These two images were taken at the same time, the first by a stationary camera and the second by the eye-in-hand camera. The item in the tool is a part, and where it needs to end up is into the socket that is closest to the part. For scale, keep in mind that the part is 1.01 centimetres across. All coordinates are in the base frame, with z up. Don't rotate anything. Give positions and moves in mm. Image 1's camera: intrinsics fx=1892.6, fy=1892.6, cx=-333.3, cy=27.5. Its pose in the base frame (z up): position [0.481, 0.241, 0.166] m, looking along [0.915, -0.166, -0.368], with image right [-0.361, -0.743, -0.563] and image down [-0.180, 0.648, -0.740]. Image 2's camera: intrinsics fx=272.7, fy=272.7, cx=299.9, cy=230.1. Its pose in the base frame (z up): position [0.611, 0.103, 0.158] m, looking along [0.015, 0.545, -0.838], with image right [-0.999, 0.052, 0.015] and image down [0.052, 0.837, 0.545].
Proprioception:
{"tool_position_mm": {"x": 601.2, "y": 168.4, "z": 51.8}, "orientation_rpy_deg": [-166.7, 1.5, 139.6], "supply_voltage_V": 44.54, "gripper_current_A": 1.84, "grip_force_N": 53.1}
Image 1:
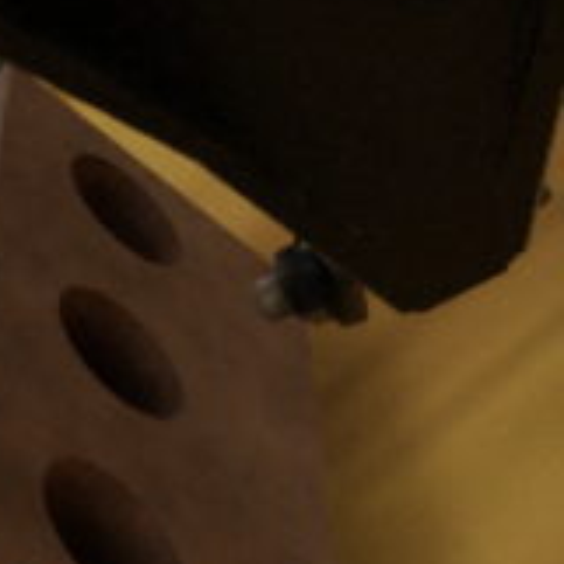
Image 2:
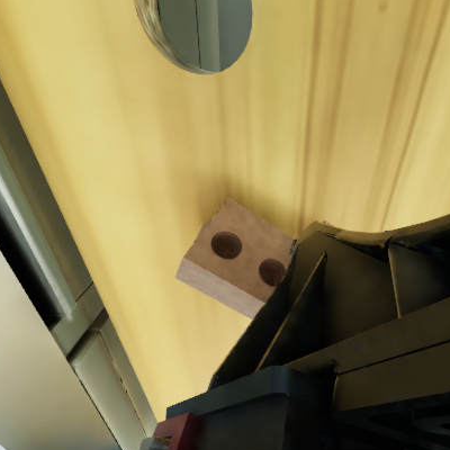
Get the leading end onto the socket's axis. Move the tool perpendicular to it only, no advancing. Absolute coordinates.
{"x": 604.5, "y": 168.0, "z": 55.7}

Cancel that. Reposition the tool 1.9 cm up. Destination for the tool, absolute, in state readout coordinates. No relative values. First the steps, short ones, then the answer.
Now at {"x": 601.2, "y": 168.4, "z": 51.8}
Move by {"x": 0.0, "y": 0.0, "z": 19.0}
x: 601.2 + 0.0 = 601.2
y: 168.4 + 0.0 = 168.4
z: 51.8 + 19.0 = 70.8
So: {"x": 601.2, "y": 168.4, "z": 70.8}
